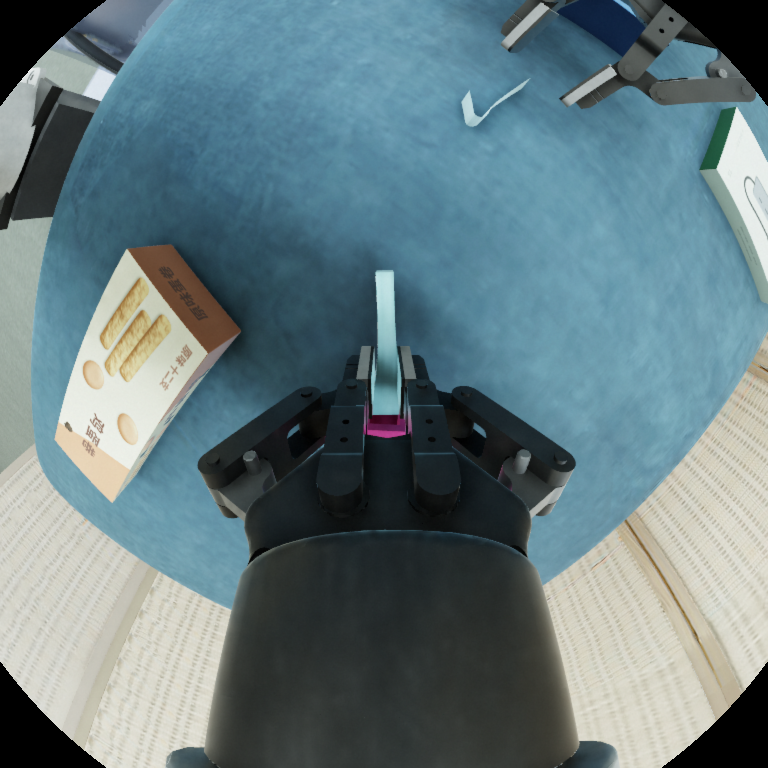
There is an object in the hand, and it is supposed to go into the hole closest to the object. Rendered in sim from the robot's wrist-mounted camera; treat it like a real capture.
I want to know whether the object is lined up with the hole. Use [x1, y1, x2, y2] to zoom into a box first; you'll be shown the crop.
[300, 270, 490, 460]
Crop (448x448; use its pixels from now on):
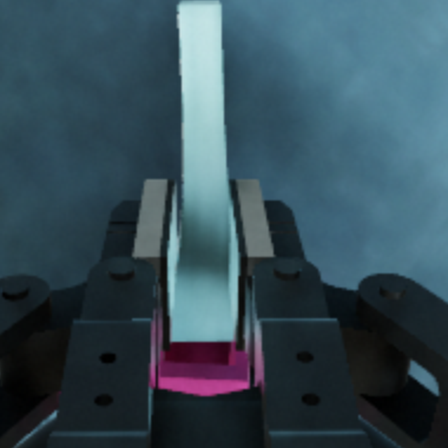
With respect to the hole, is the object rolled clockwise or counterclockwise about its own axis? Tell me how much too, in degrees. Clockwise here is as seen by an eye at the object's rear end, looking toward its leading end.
0°
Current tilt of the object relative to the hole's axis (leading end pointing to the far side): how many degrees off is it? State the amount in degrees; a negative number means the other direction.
-1
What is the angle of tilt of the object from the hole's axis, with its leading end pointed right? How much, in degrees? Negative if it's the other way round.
+5
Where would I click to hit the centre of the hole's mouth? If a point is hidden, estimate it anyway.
(198, 342)
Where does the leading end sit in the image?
(198, 323)
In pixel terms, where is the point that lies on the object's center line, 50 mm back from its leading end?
(193, 120)
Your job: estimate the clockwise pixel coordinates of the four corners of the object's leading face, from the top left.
(166, 306), (230, 305), (233, 340), (163, 341)
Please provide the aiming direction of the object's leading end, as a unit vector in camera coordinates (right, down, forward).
[0.02, 0.92, 0.39]
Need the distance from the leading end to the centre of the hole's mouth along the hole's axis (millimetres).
4.4 mm
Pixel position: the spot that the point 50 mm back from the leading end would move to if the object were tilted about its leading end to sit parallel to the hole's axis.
(211, 121)
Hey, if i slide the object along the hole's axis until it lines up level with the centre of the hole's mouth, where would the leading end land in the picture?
(197, 338)
